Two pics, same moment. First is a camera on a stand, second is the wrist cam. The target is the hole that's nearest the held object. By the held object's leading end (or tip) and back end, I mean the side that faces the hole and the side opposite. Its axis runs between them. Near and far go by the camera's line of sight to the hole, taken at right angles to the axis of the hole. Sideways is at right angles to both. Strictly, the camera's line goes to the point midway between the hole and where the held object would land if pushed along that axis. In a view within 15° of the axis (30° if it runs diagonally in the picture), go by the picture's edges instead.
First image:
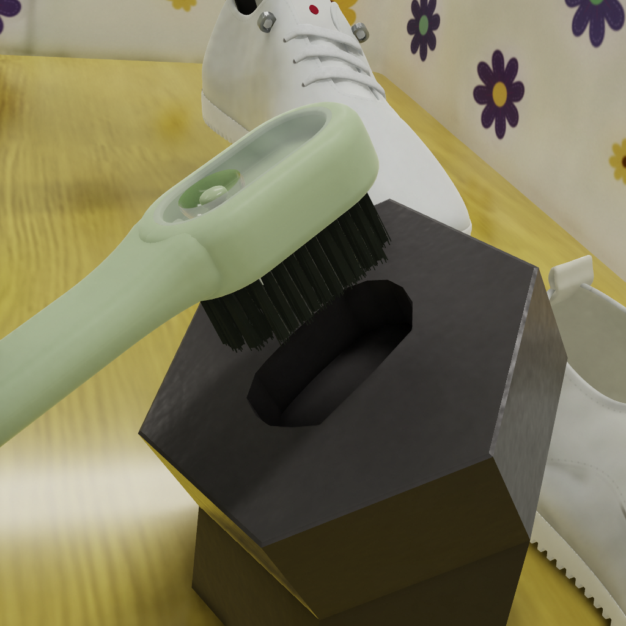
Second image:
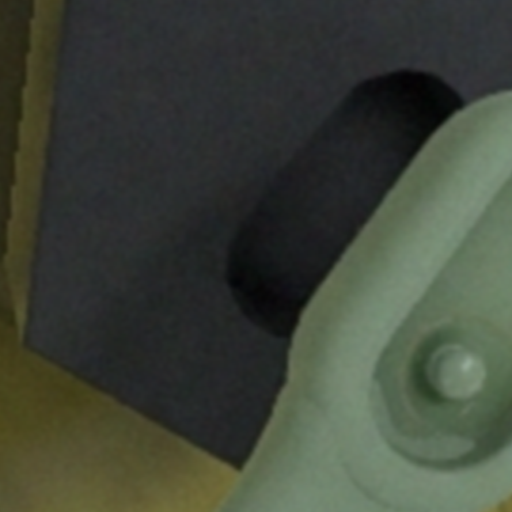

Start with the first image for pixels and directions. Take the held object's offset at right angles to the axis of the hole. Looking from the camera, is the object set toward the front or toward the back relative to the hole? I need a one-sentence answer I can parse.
It is set toward the front.
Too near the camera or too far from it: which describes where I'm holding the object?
Too near the camera.
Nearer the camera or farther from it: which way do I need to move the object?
Farther from it.
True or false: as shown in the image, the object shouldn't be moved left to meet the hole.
False
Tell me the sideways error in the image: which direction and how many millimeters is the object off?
Right, 2.6 mm
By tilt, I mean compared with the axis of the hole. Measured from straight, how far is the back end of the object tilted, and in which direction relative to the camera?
14°, away from the camera
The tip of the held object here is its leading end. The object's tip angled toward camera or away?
toward
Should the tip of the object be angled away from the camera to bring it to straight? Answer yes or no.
yes
